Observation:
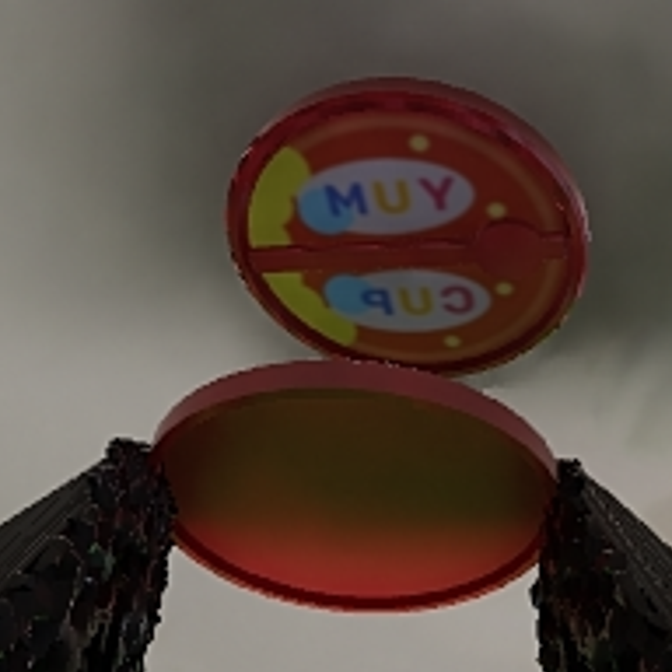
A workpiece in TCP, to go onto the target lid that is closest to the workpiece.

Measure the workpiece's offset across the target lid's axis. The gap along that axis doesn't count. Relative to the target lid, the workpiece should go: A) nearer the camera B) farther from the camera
A
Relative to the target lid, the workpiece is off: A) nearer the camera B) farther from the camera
B
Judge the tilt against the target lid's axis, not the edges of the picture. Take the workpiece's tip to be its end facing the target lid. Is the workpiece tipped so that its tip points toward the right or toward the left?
Its tip points toward the left.
